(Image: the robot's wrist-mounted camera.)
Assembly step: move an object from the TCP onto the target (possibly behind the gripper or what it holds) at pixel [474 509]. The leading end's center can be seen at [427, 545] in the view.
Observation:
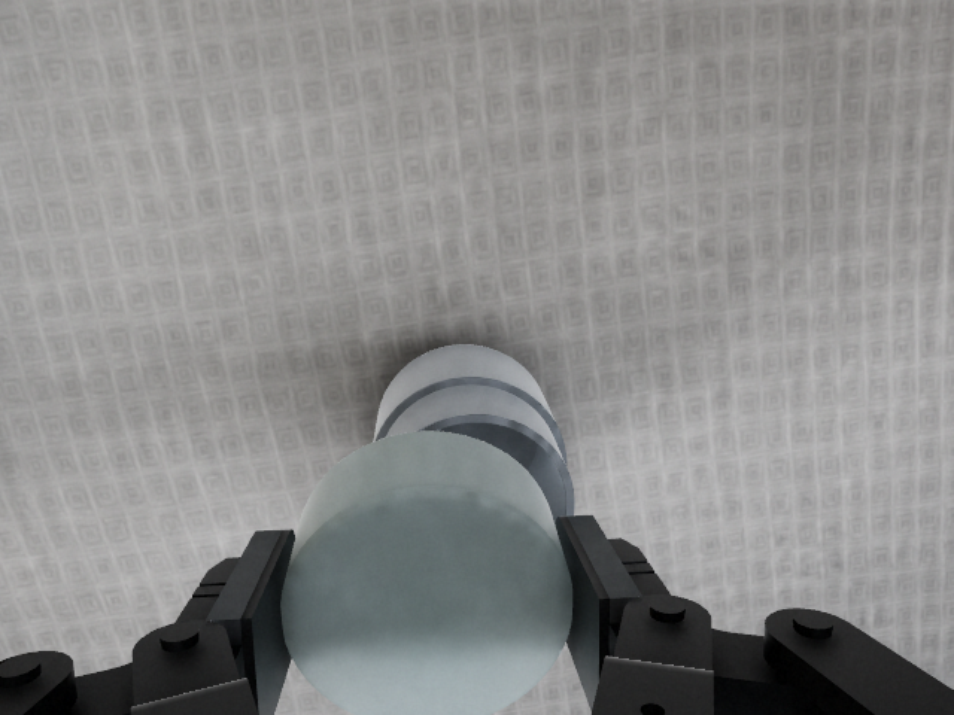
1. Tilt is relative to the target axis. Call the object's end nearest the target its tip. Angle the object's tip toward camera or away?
away

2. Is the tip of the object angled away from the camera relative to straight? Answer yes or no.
no

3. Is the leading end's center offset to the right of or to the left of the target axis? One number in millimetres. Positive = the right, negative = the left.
-10

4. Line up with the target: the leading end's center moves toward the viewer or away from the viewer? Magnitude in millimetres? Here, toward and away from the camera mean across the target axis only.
1 mm away

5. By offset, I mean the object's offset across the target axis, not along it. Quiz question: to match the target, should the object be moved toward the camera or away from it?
Away from it
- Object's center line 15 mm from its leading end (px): [428, 592]
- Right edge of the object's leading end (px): [554, 534]
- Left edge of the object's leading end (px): [298, 556]
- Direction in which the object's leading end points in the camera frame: [-0.07, -0.35, 0.93]
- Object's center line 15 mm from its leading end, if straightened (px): [427, 586]
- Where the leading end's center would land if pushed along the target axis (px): [427, 510]
